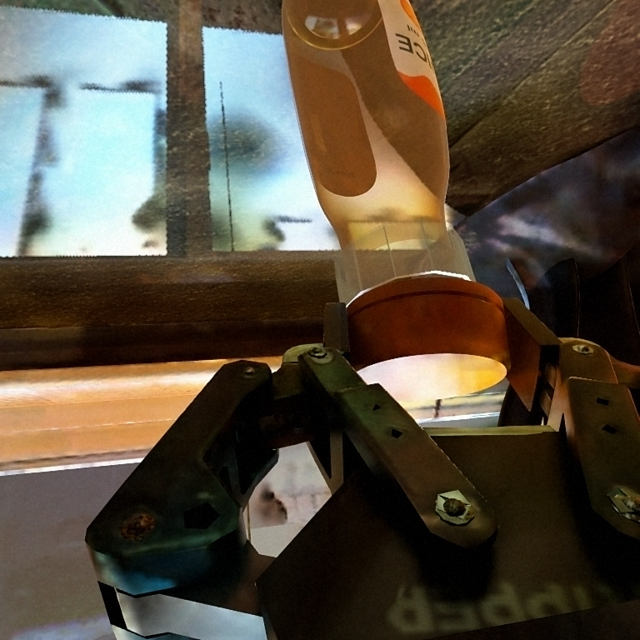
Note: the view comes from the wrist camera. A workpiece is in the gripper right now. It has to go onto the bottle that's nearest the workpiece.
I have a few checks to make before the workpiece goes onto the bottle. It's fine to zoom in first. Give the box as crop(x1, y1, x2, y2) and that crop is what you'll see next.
crop(280, 190, 570, 480)
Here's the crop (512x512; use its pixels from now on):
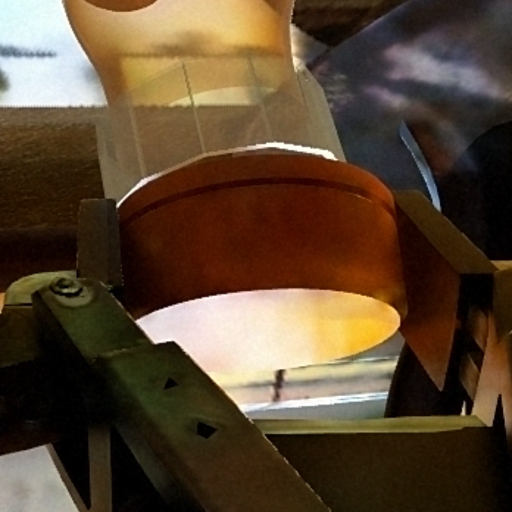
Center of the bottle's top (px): (227, 208)
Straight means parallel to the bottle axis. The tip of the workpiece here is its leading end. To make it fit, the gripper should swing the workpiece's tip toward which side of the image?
Left
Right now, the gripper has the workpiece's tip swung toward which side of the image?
Right
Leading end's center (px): (246, 220)
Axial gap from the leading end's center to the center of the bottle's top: 3.8 mm
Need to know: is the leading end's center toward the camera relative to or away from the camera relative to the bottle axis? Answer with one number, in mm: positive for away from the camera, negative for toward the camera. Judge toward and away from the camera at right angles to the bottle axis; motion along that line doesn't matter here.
-0.4
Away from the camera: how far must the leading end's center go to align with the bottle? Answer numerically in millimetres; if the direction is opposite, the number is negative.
0.4
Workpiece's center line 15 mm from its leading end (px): (254, 292)
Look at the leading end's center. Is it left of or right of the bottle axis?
Right
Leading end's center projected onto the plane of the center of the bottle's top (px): (242, 203)
